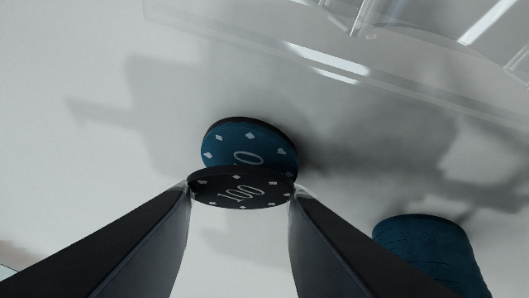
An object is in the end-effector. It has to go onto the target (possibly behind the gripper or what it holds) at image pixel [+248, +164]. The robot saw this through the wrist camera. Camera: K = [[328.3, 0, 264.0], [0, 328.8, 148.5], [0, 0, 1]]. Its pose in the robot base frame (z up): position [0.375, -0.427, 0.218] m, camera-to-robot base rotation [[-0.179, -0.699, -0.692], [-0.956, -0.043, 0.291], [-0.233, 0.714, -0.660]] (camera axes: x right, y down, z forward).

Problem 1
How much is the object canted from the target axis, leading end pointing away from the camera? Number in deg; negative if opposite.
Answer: -13
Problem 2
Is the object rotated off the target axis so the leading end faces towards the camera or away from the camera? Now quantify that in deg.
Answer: Towards, 13 deg
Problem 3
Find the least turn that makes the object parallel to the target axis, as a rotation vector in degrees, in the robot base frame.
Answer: [-9, 18, 0]
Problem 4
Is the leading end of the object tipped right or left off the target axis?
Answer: Left
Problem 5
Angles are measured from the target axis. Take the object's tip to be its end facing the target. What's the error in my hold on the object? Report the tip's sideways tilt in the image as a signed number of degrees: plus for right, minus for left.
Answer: -16°
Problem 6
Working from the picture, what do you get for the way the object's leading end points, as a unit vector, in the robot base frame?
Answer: [0.31, 0.15, -0.94]
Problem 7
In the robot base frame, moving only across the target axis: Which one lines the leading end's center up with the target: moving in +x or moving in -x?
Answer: -x
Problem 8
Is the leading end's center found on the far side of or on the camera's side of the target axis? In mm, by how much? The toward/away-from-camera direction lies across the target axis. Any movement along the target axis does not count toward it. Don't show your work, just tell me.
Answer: Camera's side, 2 mm
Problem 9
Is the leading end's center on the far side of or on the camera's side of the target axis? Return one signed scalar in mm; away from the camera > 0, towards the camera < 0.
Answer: -2
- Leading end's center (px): (240, 186)
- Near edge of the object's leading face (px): (252, 165)
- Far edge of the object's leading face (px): (231, 201)
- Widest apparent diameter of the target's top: 101 px
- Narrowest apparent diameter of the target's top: 62 px
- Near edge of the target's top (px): (259, 131)
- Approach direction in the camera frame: [0.23, -0.71, 0.66]
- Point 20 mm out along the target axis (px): (232, 208)
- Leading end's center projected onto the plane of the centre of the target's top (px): (248, 162)
